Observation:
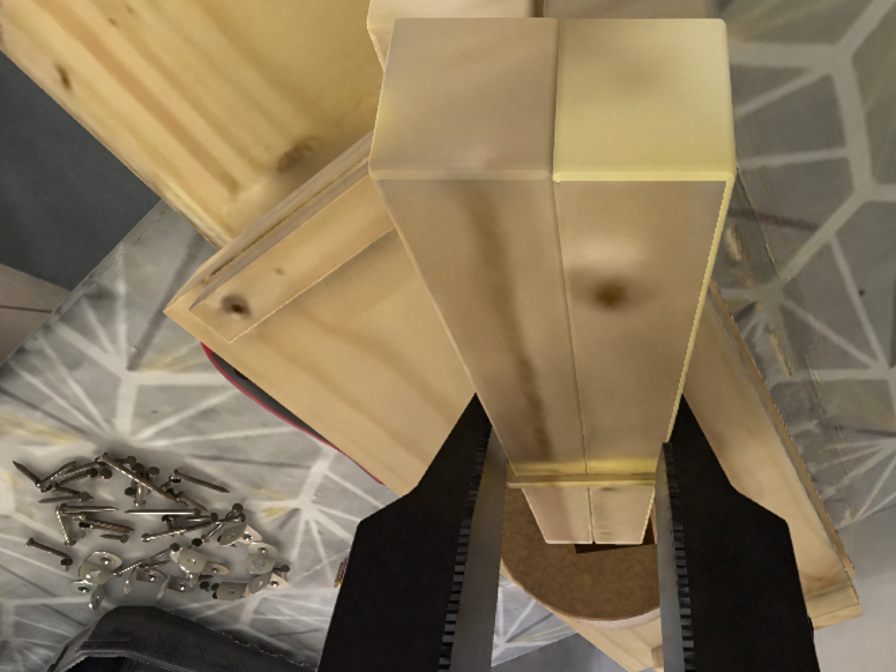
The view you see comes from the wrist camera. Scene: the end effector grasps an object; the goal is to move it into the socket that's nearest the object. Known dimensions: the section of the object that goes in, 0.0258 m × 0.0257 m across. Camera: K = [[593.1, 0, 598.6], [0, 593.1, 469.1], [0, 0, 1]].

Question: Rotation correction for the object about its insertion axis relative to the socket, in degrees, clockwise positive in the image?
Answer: -7
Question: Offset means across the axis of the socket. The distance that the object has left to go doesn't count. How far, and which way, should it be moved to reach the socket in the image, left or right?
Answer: 2.7 mm right
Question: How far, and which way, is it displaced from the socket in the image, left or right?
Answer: 2.7 mm left
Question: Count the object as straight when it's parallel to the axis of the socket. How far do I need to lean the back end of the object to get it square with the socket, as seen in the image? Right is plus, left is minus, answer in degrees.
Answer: -4°
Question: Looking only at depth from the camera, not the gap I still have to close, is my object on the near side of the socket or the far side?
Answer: It's on the near side.
